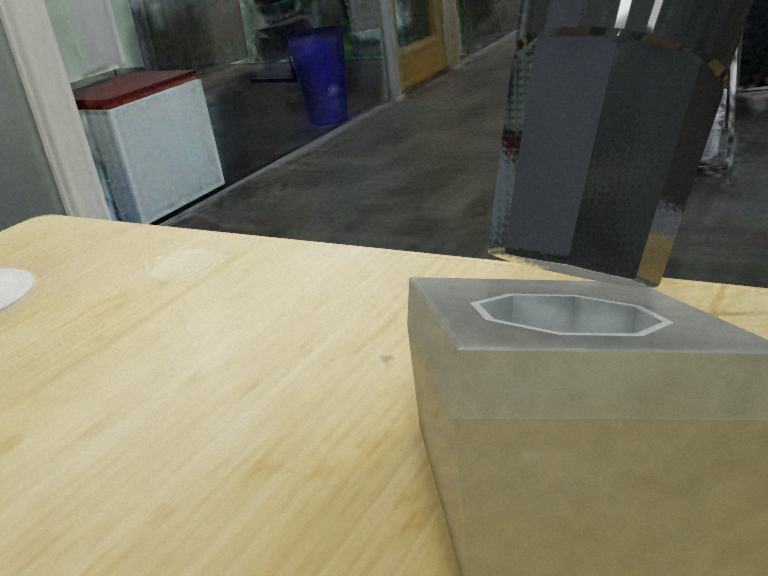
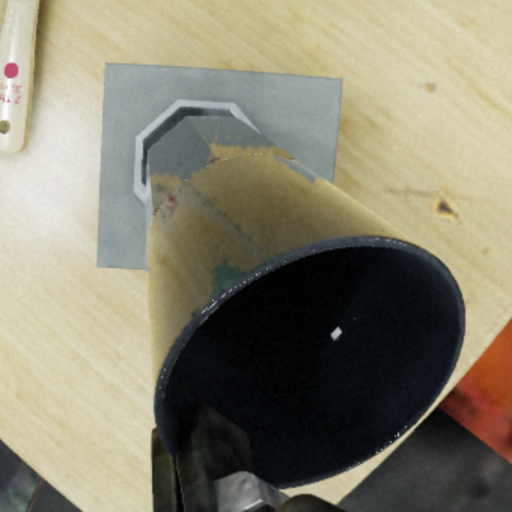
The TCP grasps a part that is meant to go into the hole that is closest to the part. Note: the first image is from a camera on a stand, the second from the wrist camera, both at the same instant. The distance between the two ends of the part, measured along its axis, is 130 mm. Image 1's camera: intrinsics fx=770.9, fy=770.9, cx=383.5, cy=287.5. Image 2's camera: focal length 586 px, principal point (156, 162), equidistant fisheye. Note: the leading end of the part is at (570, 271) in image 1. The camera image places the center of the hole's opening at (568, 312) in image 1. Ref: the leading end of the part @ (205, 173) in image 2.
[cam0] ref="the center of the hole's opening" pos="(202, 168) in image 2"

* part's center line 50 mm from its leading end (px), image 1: (604, 116)
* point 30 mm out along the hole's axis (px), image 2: (208, 181)
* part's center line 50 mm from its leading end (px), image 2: (237, 228)
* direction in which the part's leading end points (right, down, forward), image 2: [-0.14, -0.36, 0.92]
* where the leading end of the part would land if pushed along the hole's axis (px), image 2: (203, 167)
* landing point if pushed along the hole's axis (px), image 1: (566, 312)
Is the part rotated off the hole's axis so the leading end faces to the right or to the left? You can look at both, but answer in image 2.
left
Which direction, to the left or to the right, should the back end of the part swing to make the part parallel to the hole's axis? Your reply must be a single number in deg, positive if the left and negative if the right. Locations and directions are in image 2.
8
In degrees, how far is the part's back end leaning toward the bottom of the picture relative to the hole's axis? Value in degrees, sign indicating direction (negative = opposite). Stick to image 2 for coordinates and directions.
12
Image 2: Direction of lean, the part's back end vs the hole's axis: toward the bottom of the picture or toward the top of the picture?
down
